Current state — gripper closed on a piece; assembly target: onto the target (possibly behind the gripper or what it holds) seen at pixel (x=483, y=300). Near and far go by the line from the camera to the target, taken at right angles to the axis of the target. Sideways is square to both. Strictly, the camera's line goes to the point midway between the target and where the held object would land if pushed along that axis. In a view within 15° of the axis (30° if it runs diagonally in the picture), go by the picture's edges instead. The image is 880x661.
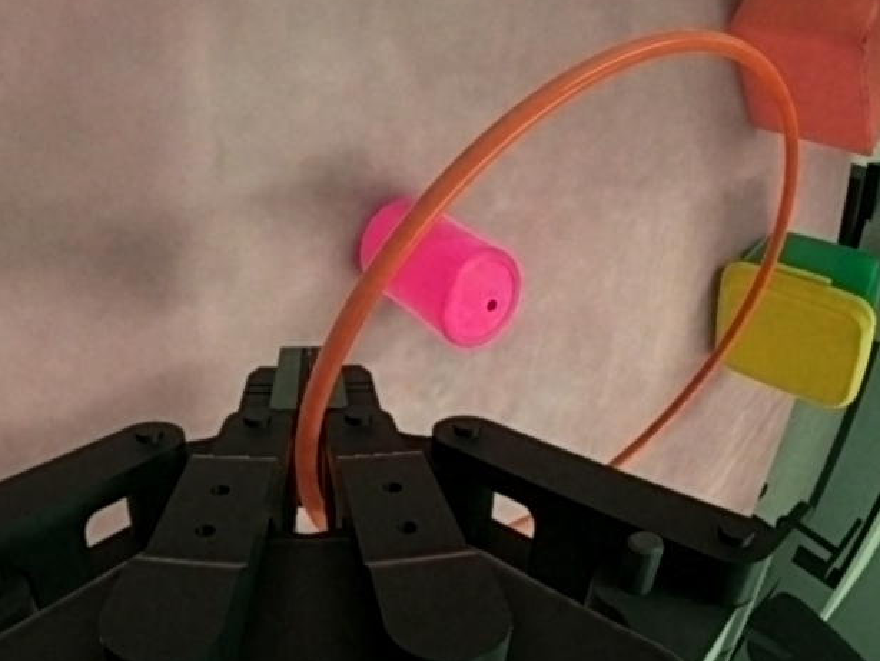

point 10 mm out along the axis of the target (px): (509, 314)
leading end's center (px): (595, 345)
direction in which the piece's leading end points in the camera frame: [-0.39, -0.55, 0.74]
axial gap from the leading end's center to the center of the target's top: 35.9 mm
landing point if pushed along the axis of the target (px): (494, 291)
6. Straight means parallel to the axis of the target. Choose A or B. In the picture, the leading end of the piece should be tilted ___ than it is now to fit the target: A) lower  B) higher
A
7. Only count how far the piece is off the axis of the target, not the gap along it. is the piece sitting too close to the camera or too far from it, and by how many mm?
too far from the camera, 2.0 mm
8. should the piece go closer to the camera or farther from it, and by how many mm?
closer to the camera, 2.0 mm
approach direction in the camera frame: [-0.44, -0.31, 0.84]
